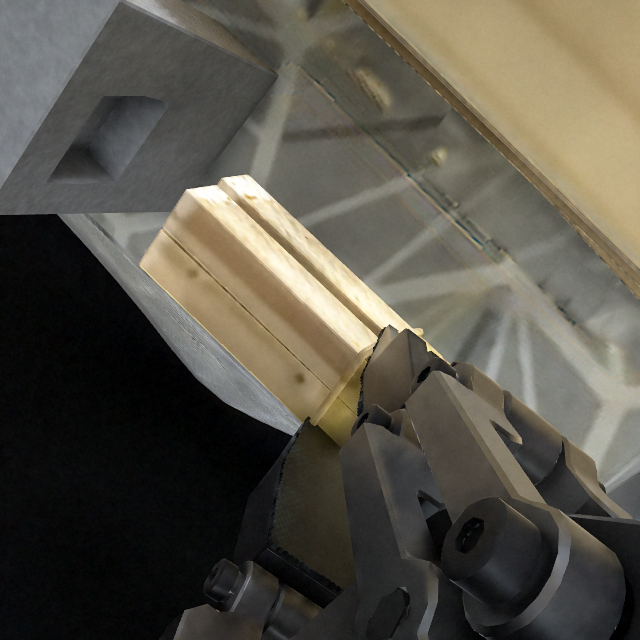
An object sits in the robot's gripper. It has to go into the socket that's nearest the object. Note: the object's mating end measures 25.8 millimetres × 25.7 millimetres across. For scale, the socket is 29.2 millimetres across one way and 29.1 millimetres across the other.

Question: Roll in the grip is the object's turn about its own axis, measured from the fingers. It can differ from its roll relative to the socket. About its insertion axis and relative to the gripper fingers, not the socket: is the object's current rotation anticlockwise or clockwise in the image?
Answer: anticlockwise

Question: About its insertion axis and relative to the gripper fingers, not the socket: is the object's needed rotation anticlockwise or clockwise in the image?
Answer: clockwise

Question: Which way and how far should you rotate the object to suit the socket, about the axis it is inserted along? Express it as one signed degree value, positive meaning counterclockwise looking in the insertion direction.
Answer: -8°

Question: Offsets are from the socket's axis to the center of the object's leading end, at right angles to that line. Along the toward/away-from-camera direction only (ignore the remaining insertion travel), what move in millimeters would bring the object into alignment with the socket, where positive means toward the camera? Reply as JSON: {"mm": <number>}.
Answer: {"mm": -7.4}
